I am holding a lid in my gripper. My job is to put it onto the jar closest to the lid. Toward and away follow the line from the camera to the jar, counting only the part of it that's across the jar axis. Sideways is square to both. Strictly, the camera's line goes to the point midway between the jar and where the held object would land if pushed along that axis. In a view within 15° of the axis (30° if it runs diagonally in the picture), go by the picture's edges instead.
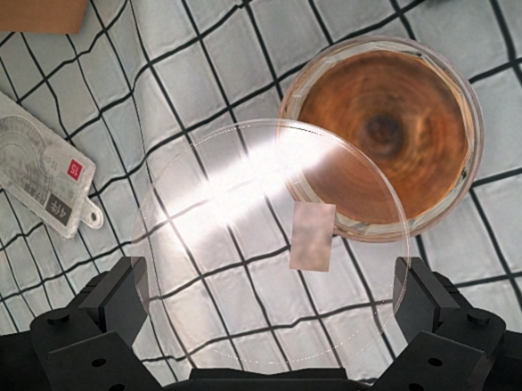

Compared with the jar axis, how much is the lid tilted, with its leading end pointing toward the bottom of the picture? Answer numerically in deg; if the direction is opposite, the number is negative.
-14
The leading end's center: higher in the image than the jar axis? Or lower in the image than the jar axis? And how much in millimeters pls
Lower, 16.5 mm
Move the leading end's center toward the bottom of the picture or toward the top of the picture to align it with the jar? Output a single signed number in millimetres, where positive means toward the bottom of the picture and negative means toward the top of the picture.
-16.5
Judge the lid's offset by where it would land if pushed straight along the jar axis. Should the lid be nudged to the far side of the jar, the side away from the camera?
No
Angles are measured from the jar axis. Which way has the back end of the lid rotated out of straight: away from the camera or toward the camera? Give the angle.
Toward the camera, 23°
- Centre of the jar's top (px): (366, 144)
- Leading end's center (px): (271, 249)
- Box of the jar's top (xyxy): [274, 35, 480, 243]
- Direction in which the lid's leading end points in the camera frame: [-0.01, -0.24, 0.97]
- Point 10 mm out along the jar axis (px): (359, 147)
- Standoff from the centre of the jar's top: 51.9 mm
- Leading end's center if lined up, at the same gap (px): (319, 162)
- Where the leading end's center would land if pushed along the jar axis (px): (326, 212)
